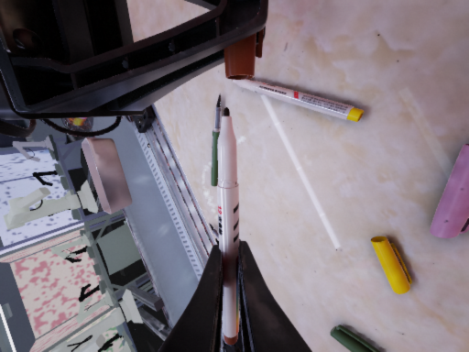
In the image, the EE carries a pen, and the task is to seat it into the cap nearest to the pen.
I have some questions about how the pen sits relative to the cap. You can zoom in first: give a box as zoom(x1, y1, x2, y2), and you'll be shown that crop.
zoom(150, 70, 290, 210)
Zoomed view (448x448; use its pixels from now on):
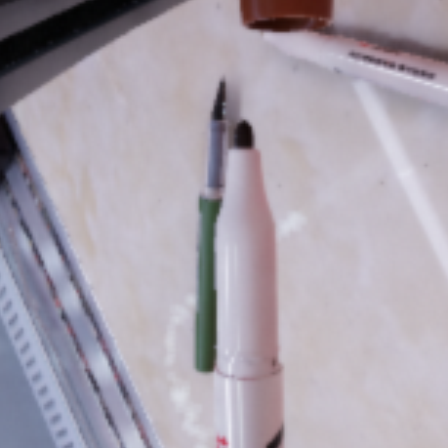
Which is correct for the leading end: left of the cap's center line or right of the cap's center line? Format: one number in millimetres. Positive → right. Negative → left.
-5.5
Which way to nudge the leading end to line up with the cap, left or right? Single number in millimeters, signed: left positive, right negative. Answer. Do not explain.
-5.5
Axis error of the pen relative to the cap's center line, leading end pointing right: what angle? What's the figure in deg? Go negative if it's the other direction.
+1
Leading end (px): (243, 120)
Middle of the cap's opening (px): (287, 24)
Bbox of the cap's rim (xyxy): [247, 17, 327, 31]
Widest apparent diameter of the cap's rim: 80 px
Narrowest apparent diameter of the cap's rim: 14 px
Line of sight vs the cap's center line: 81 degrees
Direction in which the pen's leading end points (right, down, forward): [-0.01, -0.95, -0.30]
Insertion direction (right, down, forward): [-0.02, -0.94, -0.33]
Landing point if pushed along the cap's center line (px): (240, 28)
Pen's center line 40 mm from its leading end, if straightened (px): (253, 409)
